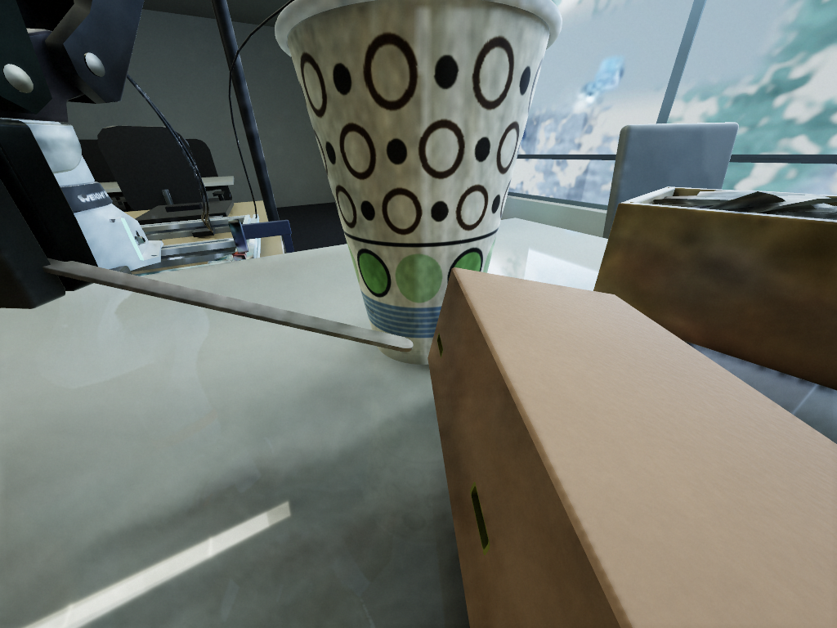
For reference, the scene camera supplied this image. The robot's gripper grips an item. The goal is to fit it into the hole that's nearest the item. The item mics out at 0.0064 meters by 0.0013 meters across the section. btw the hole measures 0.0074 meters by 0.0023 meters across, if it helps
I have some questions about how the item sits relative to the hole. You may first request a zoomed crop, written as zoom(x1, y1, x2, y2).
zoom(290, 250, 470, 430)
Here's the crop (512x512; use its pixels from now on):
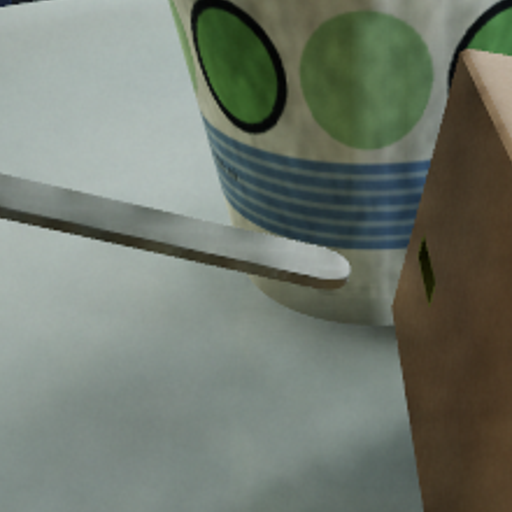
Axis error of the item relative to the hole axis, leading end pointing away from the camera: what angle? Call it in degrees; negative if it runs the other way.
-1
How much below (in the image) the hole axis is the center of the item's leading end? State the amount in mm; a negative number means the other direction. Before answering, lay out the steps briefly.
Leading end at (349, 274), hole at (426, 269)
Gap along the axis ≈ 6.3 mm
Pushed straight in, it lands at (413, 282)
Its miss has a component of 14.5 px down in the image
Scale that way ≈ 10.58 px/mm
Offset = 14.5 / 10.58 = 1.4 mm
Final answer: 1.4
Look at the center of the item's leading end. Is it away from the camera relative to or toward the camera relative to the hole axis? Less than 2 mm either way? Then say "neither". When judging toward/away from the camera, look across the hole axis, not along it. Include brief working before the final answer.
Leading end at (349, 274), hole at (426, 269)
Gap along the axis ≈ 6.3 mm
Pushed straight in, it lands at (413, 282)
Its miss has a component of 11.5 px away from the camera
Scale that way ≈ 2.46 px/mm
Offset = 11.5 / 2.46 = 4.7 mm
Final answer: Away
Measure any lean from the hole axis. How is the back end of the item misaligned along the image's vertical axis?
Tilted up
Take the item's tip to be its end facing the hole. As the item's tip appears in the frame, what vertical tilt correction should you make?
Tip tilted up
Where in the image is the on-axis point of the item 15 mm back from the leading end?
(195, 239)
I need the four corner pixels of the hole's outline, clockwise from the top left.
(424, 236), (435, 282), (428, 303), (418, 256)
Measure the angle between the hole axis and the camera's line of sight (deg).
76
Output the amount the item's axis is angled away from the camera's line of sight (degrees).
82
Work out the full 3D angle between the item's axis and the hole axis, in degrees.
6
